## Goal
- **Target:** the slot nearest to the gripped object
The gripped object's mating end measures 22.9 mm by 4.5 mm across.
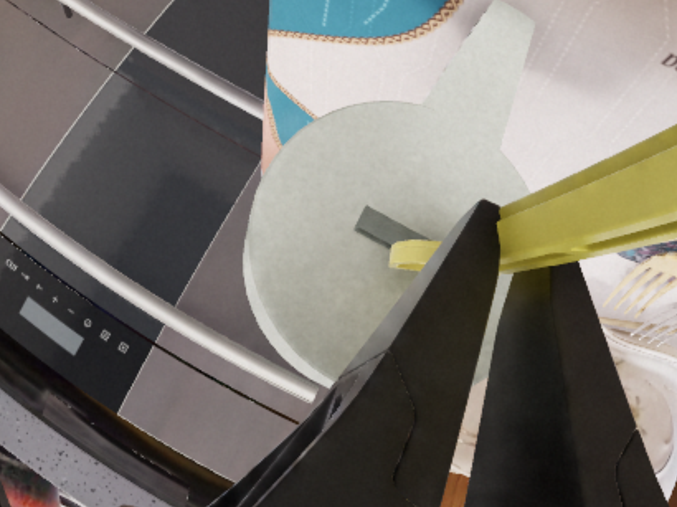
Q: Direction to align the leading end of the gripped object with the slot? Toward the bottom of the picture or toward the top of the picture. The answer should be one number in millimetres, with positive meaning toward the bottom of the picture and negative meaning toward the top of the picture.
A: -4.9

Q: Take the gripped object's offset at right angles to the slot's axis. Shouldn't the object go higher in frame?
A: Yes

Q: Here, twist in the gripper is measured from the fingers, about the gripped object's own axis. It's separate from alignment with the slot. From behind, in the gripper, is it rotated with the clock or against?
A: against

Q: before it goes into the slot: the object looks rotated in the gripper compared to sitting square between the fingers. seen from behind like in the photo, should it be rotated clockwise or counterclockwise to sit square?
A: clockwise

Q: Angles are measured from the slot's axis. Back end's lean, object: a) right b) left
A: b

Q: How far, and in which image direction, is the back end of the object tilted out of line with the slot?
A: 2° to the left

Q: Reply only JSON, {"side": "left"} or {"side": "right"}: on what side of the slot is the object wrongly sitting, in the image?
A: {"side": "right"}

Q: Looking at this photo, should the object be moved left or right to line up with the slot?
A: It should be moved left.

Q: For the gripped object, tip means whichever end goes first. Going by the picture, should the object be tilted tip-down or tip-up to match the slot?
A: tip-down

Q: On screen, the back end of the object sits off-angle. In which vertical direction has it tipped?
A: Down

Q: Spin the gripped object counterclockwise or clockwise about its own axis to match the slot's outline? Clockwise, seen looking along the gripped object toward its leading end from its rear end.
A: clockwise

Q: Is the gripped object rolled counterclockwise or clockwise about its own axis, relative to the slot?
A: counterclockwise
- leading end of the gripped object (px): [432, 264]
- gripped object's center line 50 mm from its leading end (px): [520, 239]
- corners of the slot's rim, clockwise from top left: [365, 204], [460, 255], [450, 280], [353, 229]
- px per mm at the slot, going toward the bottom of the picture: 4.2
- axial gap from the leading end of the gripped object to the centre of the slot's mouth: 2.2 mm
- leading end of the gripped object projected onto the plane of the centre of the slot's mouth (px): [429, 266]
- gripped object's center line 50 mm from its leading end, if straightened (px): [532, 207]
